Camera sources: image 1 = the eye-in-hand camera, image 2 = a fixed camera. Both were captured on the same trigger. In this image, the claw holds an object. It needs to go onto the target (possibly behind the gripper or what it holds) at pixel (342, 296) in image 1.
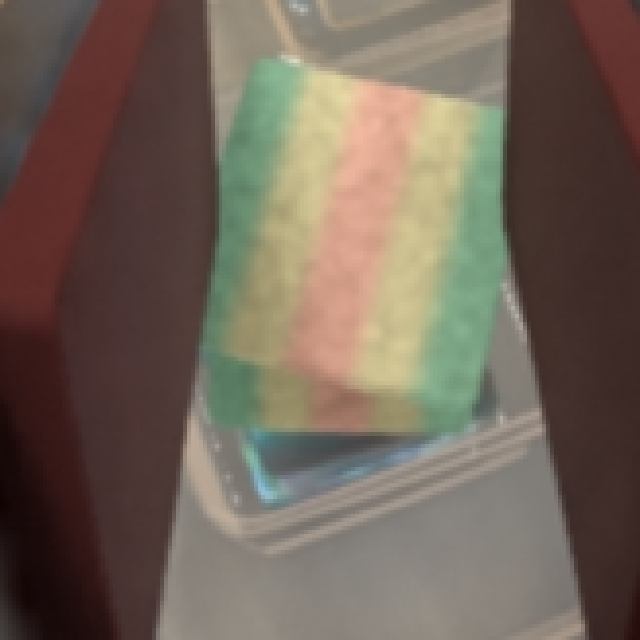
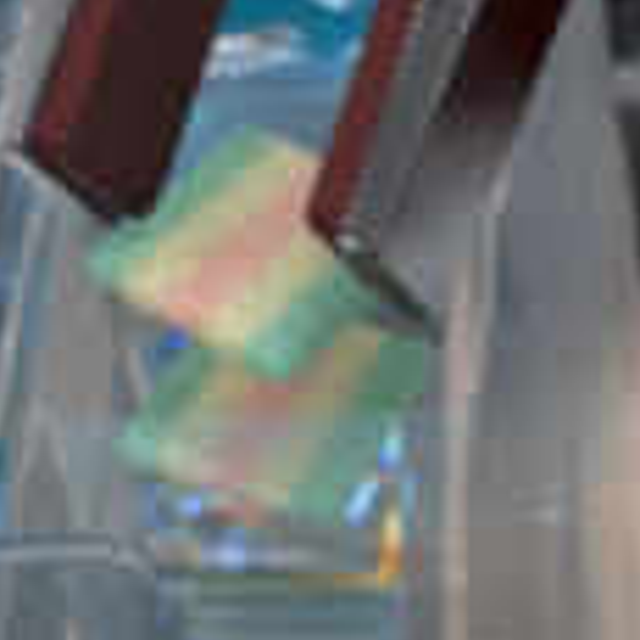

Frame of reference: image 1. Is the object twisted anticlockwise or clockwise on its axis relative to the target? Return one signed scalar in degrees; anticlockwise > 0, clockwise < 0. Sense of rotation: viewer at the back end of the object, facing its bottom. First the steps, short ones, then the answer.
Across its bottom, its midline runs from [214, 200] to [503, 267]
Matched to the target, that would run from [208, 232] to [506, 235]
So it's rolled about 13° clockwise
Answer: -13
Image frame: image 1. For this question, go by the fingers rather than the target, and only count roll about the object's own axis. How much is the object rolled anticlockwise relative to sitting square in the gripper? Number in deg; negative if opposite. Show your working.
Across its bottom, its midline runs from [214, 200] to [503, 267]
Square in the fingers, that would run from [208, 235] to [506, 232]
So it's rolled about 15° clockwise
Answer: -15
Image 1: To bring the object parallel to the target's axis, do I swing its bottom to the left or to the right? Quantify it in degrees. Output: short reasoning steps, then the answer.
Bottom at [357, 235]
10 mm back along its center line: [358, 177]
If it were straight, that would be at [369, 178]
The difference has a component of 11.0 px to the left
At about 16.25 px/mm, that's 11.0 / 16.25 = 0.7 mm
Its back end leans asin(0.7 / 10) = 4° that way, so its bottom points to the right
Answer: Left, 4°
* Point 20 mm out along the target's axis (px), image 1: [362, 202]
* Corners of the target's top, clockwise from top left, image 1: [219, 166], [468, 176], [475, 430], [204, 422]
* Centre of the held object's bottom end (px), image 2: [264, 262]
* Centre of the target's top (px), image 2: [276, 390]
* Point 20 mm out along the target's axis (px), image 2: [259, 213]
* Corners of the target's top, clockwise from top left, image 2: [221, 281], [439, 338], [337, 510], [111, 444]
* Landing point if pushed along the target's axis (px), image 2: [276, 388]
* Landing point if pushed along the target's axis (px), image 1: [343, 298]
